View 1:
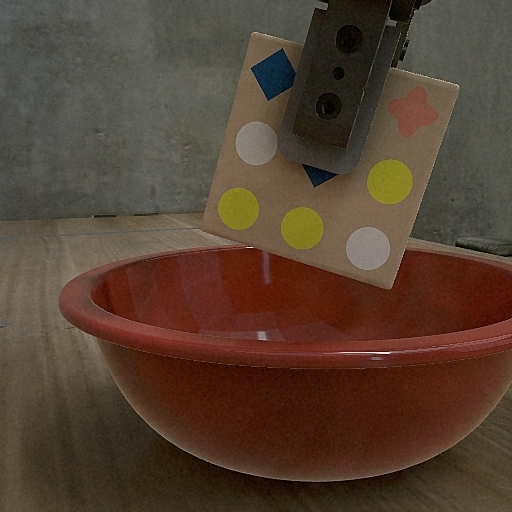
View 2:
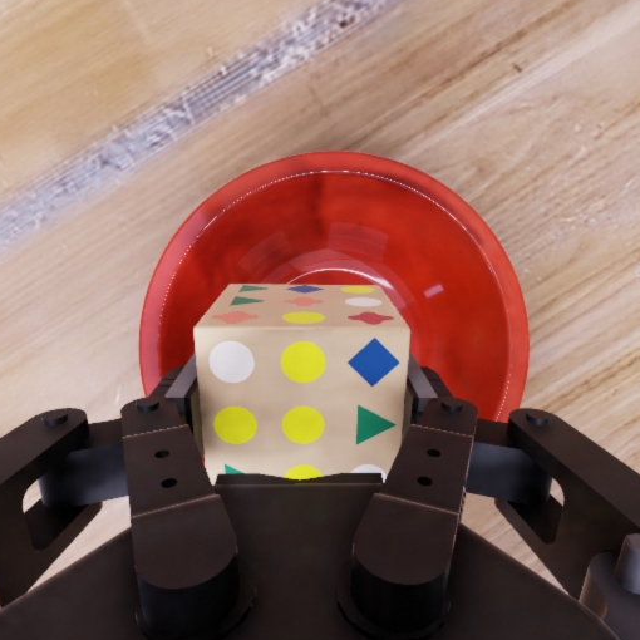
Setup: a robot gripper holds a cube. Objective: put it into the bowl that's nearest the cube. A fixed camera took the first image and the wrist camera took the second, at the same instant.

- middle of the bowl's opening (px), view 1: (305, 275)
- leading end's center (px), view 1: (303, 247)
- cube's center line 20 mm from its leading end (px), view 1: (321, 187)
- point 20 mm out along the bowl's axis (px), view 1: (305, 218)
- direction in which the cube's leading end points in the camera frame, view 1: [-0.27, 0.94, 0.20]
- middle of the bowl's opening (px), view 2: (336, 351)
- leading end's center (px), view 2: (305, 355)
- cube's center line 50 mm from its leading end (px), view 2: (303, 414)
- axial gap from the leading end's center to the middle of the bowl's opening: 12.0 mm
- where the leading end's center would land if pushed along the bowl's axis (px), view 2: (305, 353)
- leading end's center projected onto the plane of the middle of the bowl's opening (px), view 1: (303, 283)
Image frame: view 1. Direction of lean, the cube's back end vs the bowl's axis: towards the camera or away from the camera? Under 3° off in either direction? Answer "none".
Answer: none
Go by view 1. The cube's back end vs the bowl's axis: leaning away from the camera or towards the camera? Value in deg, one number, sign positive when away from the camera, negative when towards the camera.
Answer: -1
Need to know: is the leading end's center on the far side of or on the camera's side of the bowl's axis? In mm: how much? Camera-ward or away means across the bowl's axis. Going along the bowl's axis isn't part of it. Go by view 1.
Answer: camera's side, 13.1 mm
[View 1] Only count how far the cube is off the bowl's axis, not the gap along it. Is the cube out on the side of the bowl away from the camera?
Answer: No
